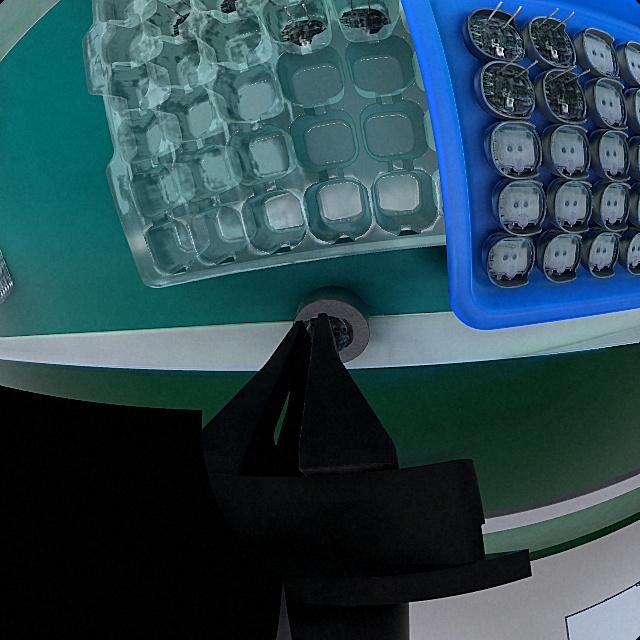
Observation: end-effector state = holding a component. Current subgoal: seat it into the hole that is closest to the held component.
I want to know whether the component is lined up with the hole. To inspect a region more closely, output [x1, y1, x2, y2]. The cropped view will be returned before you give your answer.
[250, 230, 410, 390]
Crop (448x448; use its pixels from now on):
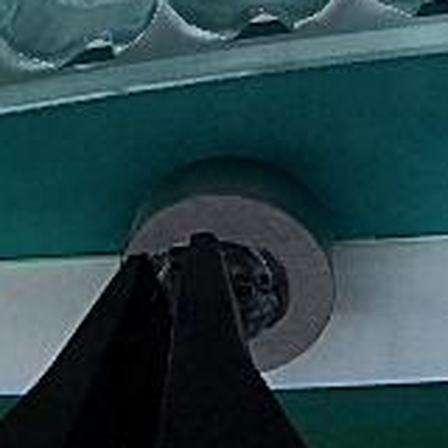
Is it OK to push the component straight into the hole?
No. Swing the component's tail end 7° farther from the camera, pivoting on its leading end. Move the component 0.004 m right and 0.015 m farther from the camera. Then push it straight in.
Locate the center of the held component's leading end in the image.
(204, 296)
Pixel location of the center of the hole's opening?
(225, 292)
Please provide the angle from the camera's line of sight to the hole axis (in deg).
34°
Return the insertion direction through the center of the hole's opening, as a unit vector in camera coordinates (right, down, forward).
[0.12, -0.51, 0.85]
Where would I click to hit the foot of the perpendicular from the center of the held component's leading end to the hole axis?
(212, 366)
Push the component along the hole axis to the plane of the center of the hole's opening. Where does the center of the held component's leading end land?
(218, 226)
